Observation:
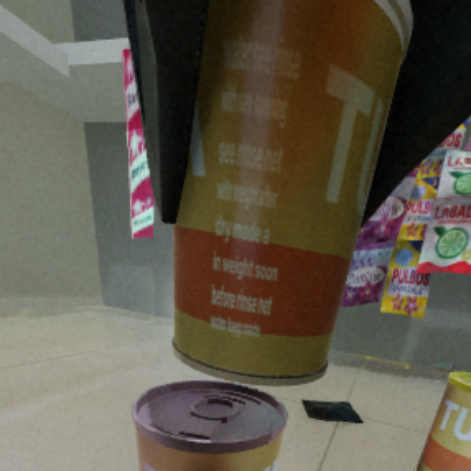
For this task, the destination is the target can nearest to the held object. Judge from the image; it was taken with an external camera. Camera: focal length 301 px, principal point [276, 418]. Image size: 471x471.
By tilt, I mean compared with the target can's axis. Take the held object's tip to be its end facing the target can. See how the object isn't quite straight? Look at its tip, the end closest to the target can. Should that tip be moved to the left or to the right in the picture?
Right

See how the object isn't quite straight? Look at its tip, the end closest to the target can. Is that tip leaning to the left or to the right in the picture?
Left

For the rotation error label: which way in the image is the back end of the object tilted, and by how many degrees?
Right, 2°

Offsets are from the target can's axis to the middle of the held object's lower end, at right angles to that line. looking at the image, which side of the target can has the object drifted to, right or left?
right

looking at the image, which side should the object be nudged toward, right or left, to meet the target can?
left

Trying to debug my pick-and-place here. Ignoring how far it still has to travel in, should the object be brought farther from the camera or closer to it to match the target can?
Closer

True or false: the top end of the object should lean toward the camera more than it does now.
False

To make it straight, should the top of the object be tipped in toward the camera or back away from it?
It should be tipped 5 degrees back away from the camera.
